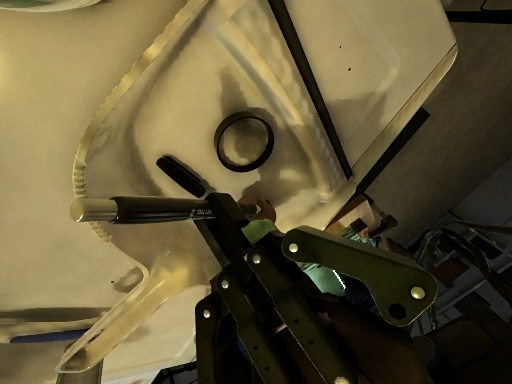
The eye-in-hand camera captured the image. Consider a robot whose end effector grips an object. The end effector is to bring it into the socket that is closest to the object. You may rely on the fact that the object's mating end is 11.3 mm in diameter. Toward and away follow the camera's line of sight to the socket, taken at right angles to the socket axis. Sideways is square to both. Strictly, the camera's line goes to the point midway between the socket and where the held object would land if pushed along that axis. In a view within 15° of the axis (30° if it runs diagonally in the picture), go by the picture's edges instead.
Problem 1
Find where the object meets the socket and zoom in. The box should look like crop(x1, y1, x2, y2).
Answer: crop(190, 160, 290, 260)
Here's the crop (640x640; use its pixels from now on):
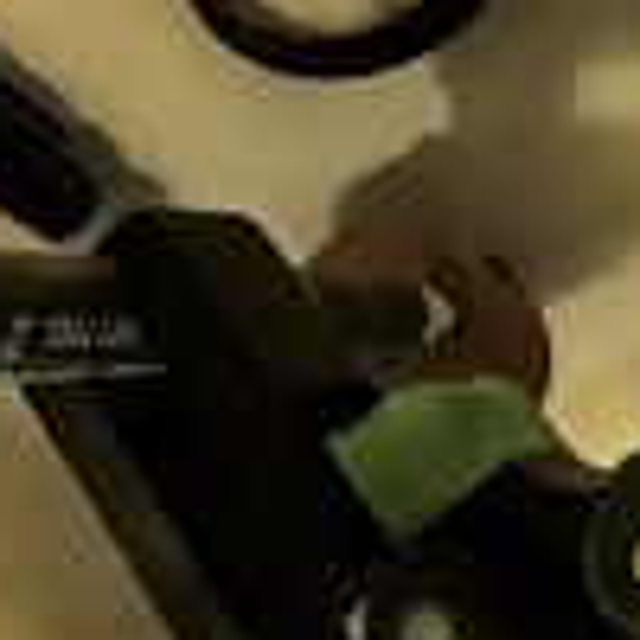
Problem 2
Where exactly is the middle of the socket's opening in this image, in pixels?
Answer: (375, 315)
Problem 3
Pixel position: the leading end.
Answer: (444, 315)
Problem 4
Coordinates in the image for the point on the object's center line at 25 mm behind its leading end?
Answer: (372, 316)
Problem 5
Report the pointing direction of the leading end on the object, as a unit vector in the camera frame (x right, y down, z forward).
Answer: [0.38, 0.07, 0.92]
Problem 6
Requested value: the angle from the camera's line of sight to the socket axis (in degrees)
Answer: 27.8
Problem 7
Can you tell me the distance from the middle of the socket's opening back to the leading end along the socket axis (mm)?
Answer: 3
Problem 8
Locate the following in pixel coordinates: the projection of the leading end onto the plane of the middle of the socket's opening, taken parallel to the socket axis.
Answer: (452, 319)
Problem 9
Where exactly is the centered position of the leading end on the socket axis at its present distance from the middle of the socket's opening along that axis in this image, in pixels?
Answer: (366, 310)
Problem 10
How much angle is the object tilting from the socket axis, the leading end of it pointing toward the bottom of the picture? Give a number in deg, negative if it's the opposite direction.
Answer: -11.3
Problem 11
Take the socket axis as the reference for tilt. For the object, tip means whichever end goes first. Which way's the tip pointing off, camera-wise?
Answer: Away from the camera.
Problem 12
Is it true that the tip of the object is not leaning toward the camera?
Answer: Yes
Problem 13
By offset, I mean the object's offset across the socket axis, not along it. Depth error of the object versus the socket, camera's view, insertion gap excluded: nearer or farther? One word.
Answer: nearer
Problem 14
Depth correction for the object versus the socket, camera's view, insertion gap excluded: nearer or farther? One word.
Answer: farther
